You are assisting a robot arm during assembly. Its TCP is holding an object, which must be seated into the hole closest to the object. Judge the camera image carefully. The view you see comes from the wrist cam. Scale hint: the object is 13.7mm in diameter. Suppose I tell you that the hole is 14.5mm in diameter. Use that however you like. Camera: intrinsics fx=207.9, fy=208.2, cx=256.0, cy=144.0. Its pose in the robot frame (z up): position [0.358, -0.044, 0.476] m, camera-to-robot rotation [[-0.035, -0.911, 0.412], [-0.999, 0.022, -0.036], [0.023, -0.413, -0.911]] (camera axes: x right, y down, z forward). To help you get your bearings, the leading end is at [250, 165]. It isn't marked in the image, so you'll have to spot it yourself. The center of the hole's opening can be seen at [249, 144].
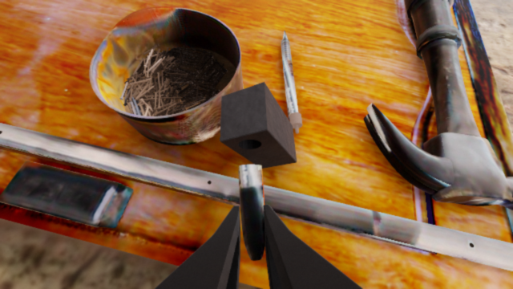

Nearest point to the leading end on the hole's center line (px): [250, 167]

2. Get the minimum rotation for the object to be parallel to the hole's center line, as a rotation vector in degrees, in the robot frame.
[0, 10, -1]
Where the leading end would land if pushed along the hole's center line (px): [249, 142]
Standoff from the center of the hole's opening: 14 mm

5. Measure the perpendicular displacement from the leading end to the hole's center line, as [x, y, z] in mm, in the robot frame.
[0.0, -0.1, -2.5]
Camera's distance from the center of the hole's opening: 12.7 cm
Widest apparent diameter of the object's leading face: 23 px
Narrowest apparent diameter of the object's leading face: 3 px
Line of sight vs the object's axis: 82 deg

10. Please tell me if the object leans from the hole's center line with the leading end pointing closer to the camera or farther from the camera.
Closer

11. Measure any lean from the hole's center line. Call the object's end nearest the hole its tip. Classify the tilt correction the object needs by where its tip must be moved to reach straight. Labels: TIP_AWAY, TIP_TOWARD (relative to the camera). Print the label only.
TIP_AWAY
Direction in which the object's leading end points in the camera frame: [-0.05, -0.97, 0.24]
